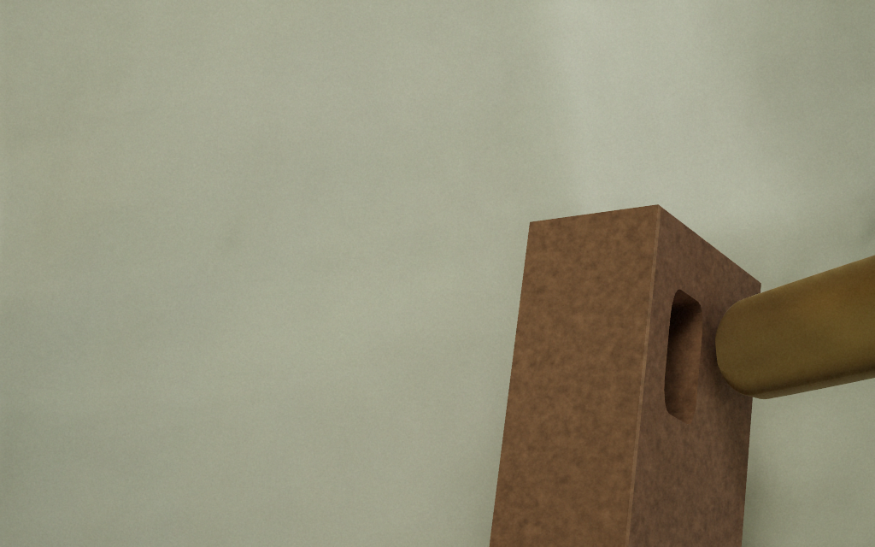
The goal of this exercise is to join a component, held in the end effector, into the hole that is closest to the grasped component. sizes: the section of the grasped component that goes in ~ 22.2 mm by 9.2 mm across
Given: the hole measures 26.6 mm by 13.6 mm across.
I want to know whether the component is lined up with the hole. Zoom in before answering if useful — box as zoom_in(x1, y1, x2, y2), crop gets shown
zoom_in(605, 230, 875, 500)
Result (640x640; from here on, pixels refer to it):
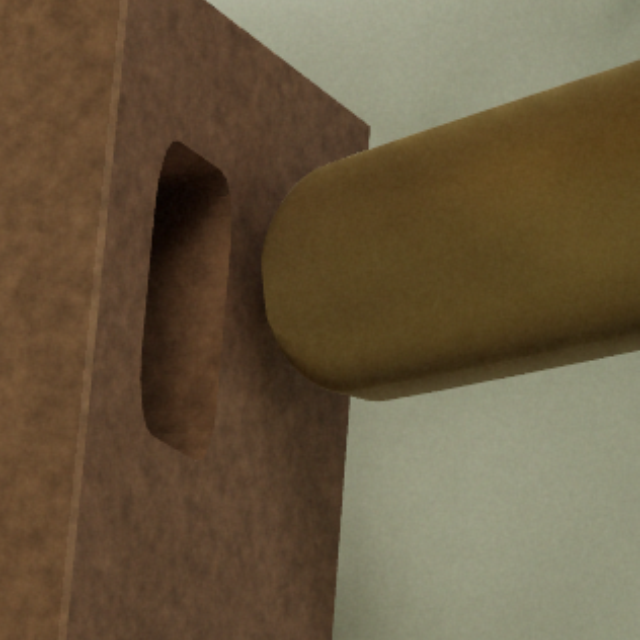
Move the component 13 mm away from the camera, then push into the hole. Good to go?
No. That move goes the wrong way. Tilt the component's back end 9 degrees down in the image and 6 degrees away from the camera, pivoting on its leading end. Turn it 8 degrees clockwise, as seen from its back end. Shift the component 13 mm toward the camera. Then guide it straight in.
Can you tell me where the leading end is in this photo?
(293, 298)
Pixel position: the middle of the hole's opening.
(186, 299)
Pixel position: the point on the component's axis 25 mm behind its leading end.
(537, 233)
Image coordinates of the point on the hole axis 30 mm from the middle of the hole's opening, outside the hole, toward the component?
(511, 275)
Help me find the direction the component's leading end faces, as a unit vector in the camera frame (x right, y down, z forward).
[-0.71, 0.25, 0.66]
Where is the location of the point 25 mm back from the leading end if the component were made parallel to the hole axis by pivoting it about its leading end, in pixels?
(559, 279)
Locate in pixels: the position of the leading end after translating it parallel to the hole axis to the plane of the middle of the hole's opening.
(256, 301)
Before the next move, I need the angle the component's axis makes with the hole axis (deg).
11 degrees
